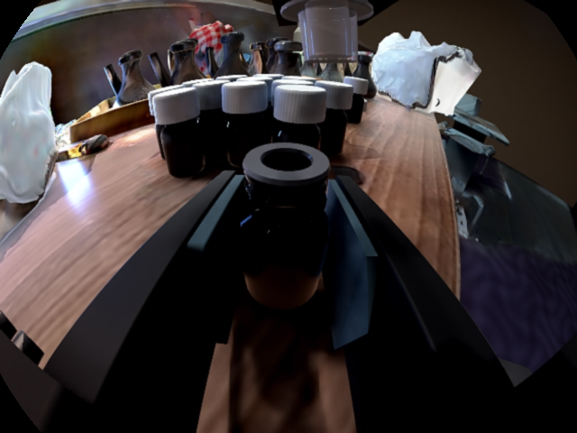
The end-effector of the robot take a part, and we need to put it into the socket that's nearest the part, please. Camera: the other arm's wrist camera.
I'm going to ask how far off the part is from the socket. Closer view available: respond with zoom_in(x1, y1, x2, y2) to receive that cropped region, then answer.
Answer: zoom_in(210, 0, 500, 290)
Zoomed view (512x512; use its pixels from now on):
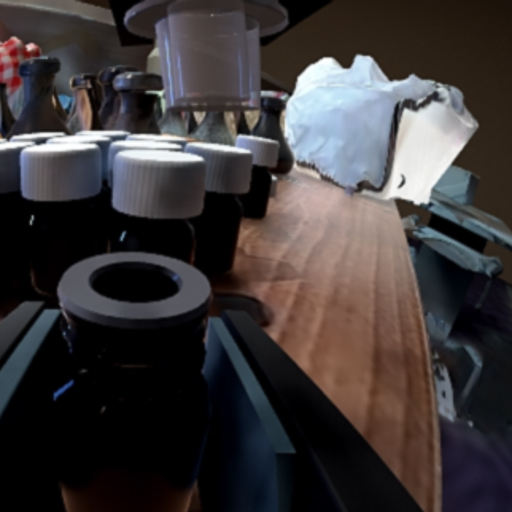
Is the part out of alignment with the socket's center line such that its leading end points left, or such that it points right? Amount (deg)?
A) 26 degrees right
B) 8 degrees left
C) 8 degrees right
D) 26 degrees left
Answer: C
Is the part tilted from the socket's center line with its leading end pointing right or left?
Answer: Right
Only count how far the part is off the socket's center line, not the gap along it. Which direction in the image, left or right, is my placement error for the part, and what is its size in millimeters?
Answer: Right, 7.2 mm
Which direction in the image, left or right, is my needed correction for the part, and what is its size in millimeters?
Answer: Left, 7.2 mm
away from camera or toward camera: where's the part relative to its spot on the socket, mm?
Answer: away from camera, 1.2 mm
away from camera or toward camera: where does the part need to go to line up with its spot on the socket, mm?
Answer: toward camera, 1.2 mm
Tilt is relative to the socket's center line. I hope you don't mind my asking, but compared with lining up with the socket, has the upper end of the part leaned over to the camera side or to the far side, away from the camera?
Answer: Far side
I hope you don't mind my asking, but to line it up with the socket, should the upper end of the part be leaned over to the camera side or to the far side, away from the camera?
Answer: Camera side
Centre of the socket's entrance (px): (135, 280)
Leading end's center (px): (213, 108)
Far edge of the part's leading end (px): (210, 112)
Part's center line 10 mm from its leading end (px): (207, 24)
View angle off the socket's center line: 64 degrees
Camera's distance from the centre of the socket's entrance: 4.9 cm
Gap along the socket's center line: 21.1 mm
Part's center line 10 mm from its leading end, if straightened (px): (220, 22)
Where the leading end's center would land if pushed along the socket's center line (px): (194, 281)
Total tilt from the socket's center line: 9 degrees
